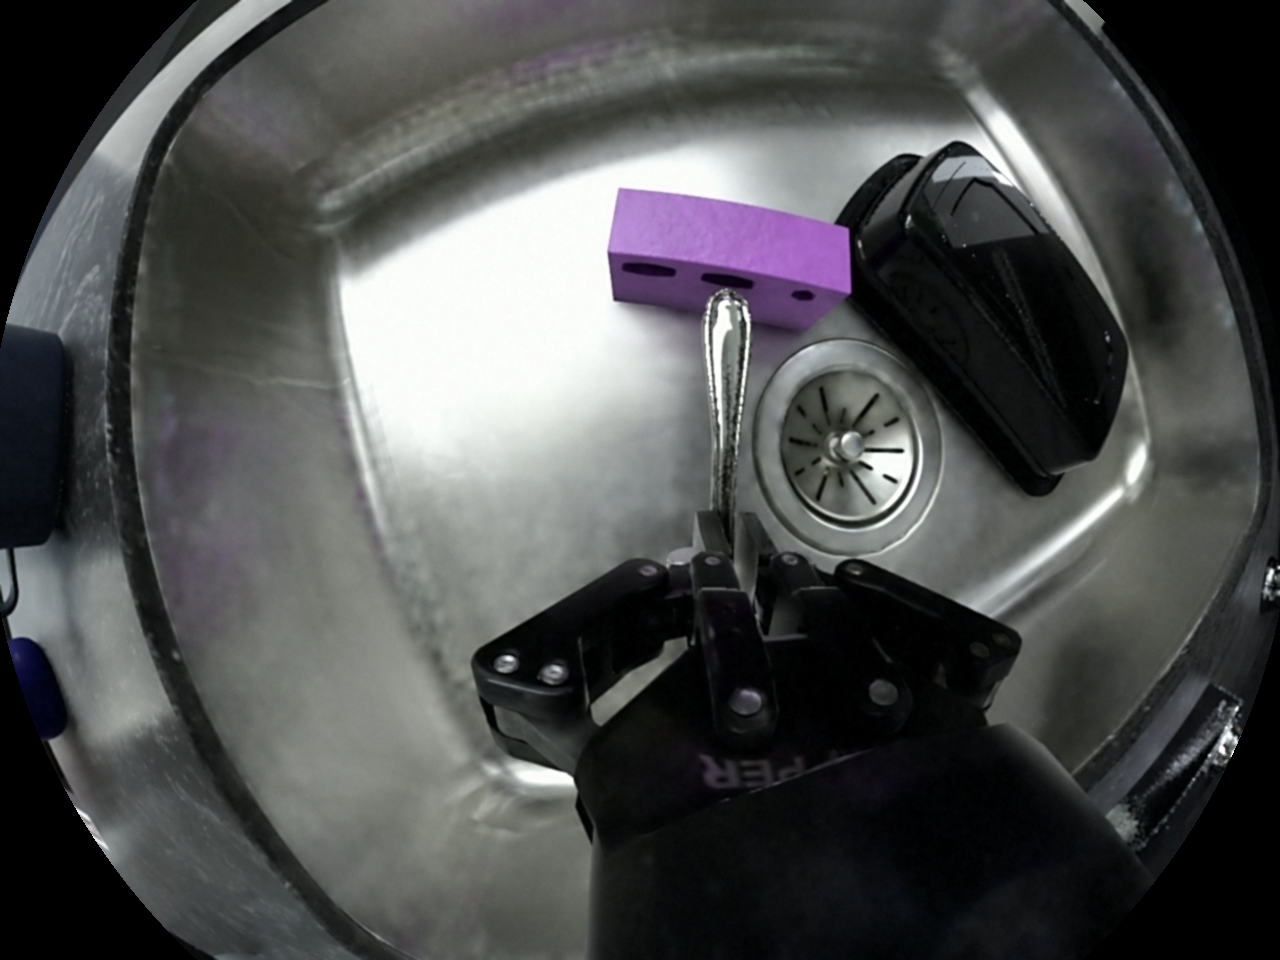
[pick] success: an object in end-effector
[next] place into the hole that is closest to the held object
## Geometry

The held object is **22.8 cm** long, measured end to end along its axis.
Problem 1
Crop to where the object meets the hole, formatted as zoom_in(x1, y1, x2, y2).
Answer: zoom_in(620, 240, 840, 460)
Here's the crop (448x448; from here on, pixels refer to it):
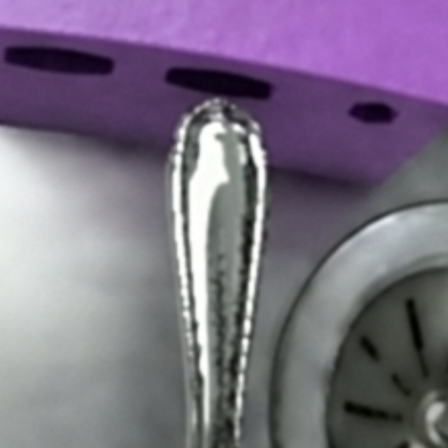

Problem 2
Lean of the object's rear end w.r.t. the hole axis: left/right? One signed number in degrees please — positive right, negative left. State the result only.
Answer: 5

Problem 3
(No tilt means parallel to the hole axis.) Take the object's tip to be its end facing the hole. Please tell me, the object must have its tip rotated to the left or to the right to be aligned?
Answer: To the right.

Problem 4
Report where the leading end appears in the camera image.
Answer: (217, 103)

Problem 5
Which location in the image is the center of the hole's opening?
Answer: (220, 83)

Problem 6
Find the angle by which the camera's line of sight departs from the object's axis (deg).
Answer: 66 degrees

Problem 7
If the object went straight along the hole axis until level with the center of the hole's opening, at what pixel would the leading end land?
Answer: (219, 83)

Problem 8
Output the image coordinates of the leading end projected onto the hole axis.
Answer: (218, 103)
